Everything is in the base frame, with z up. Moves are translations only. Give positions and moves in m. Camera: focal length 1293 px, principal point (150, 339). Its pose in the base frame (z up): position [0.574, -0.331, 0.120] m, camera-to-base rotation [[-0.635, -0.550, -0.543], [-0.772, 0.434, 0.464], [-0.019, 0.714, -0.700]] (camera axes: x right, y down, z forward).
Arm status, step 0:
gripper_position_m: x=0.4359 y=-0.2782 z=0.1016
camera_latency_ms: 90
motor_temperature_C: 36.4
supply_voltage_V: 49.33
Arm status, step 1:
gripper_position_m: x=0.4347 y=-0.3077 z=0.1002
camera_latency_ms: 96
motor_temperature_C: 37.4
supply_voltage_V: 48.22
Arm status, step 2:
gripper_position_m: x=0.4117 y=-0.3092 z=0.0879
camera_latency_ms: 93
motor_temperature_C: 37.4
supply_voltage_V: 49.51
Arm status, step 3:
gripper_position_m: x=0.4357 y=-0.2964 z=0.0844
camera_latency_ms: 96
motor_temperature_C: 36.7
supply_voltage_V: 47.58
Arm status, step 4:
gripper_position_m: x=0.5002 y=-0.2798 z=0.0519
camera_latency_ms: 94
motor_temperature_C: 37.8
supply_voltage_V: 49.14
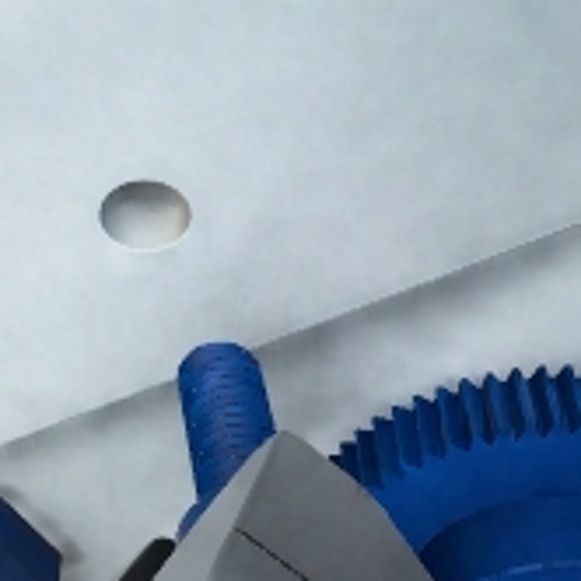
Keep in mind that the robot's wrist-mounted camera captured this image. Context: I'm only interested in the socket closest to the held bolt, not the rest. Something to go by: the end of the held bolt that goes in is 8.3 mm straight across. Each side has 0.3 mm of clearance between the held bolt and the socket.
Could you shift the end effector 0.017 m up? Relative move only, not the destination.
x=0.0000 y=0.0000 z=0.0170
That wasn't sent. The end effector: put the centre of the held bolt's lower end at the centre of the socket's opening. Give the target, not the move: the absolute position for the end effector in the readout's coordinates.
x=0.5116 y=-0.2795 z=0.0386
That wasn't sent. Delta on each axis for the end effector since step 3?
x=0.0645 y=0.0166 z=-0.0325
